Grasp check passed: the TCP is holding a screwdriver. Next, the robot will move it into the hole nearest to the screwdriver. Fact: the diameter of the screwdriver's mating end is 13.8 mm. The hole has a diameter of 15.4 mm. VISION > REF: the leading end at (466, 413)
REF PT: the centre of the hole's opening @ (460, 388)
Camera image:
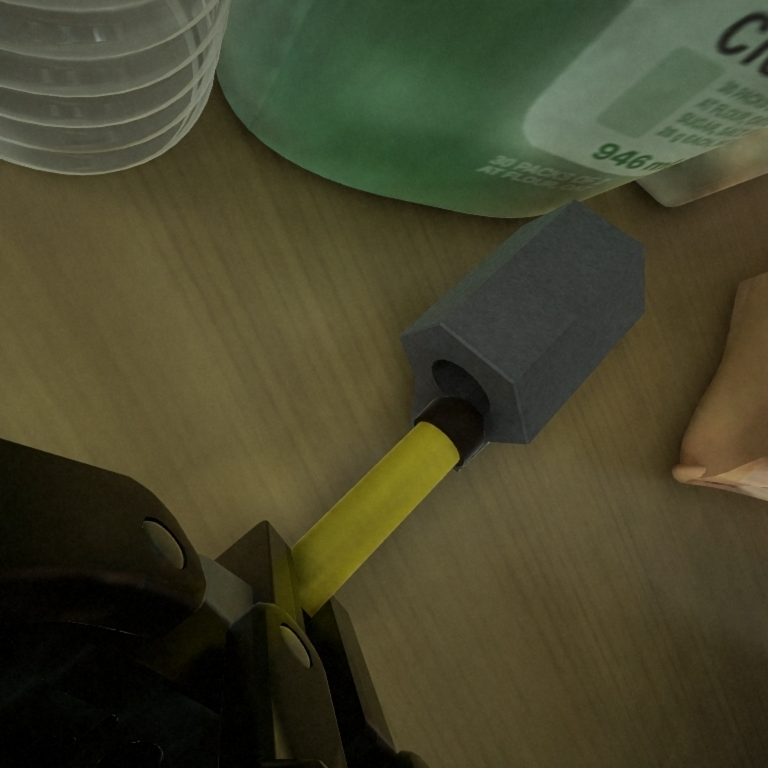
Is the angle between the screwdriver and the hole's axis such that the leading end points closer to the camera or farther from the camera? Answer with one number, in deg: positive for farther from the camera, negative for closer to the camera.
1
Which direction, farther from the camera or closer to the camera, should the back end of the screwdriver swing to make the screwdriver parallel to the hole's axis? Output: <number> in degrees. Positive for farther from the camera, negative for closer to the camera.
1
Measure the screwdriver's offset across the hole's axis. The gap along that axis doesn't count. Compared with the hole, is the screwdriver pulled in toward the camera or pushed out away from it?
Pushed out
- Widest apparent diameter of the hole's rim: 75 px
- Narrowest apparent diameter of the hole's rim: 33 px
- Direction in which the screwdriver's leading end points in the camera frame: [0.69, -0.62, 0.37]
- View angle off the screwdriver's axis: 64 degrees
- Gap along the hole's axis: 1.3 mm
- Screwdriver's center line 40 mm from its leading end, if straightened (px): (329, 554)
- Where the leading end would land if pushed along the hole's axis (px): (470, 409)
